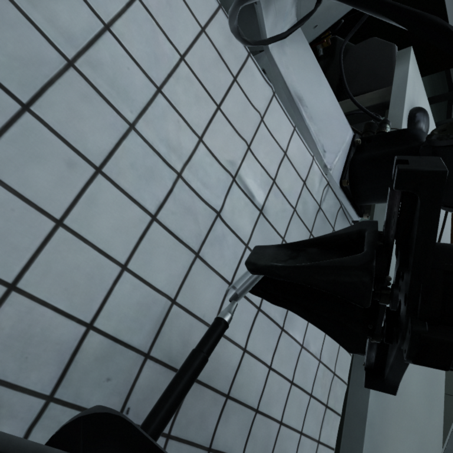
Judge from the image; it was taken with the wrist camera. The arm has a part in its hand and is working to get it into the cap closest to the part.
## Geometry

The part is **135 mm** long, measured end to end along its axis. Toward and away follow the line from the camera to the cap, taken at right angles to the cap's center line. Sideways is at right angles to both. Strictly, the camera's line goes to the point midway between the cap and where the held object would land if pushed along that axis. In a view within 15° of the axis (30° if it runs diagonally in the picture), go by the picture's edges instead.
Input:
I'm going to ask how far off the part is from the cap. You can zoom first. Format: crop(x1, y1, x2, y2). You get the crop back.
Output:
crop(180, 260, 280, 360)
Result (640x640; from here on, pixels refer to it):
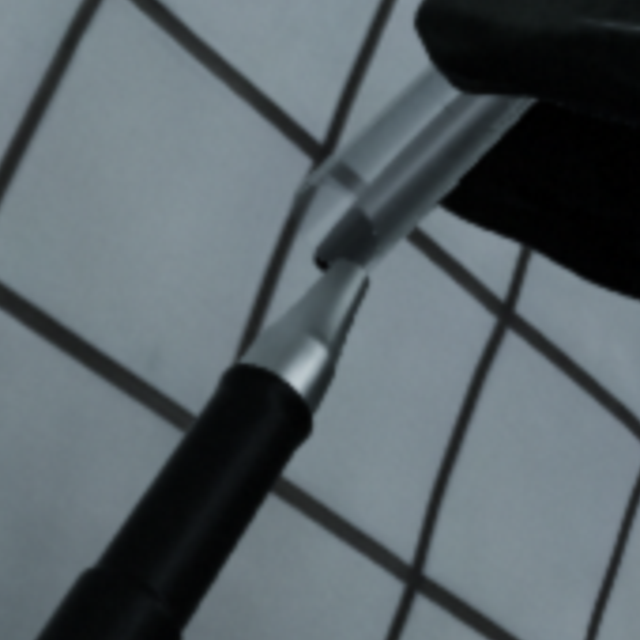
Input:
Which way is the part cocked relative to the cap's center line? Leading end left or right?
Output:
Left
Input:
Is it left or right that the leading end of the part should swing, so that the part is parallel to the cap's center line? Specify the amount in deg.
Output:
8.7 degrees right
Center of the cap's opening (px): [335, 228]
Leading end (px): [352, 272]
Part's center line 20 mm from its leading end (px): [239, 444]
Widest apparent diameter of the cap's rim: 102 px
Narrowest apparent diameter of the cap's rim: 60 px
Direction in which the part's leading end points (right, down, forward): [0.47, -0.52, 0.71]
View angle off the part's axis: 54.3 degrees
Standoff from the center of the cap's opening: 3 mm
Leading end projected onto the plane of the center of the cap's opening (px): [374, 249]
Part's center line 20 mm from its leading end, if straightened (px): [211, 418]
